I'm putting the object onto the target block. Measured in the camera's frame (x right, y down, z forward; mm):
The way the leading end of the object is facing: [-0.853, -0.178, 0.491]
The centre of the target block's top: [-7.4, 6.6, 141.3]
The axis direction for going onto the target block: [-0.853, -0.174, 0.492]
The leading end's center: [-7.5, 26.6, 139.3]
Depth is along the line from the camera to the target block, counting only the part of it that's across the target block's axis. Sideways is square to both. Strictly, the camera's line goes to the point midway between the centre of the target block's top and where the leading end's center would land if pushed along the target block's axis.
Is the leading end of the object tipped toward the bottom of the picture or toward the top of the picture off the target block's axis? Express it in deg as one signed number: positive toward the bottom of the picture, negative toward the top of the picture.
-0.2
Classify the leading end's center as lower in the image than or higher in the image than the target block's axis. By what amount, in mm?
19.3 mm lower
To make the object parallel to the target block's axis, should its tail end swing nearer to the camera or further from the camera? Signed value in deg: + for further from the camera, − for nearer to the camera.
-0.1
